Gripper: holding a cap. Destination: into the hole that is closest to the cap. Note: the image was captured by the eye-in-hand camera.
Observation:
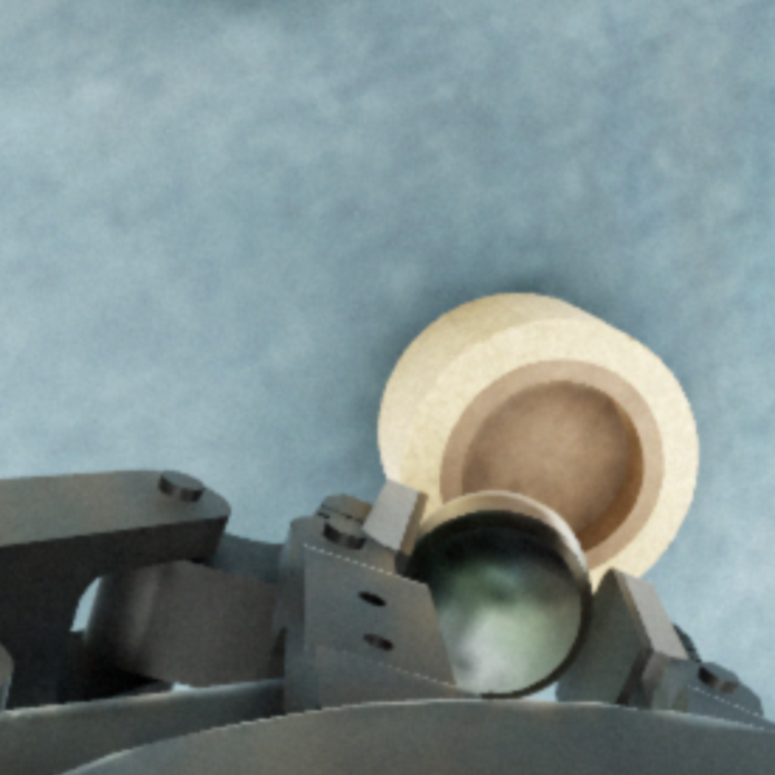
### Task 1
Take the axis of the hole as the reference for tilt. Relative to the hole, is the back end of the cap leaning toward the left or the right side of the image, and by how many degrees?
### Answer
Toward the left side, 12 degrees

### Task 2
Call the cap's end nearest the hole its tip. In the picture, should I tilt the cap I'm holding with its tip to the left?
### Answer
Yes

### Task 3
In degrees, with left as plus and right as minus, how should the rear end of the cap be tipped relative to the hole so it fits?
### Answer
-12°

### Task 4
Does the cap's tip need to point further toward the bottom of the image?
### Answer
No

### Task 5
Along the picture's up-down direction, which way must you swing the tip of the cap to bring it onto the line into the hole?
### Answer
Upward

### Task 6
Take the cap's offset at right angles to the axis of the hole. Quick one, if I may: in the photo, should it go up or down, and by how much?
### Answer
Up, 12.0 mm

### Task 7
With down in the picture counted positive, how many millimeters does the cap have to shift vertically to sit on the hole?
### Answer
-12.0 mm

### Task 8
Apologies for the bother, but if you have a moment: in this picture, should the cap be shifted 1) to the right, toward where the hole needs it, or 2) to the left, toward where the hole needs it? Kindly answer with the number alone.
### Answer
1
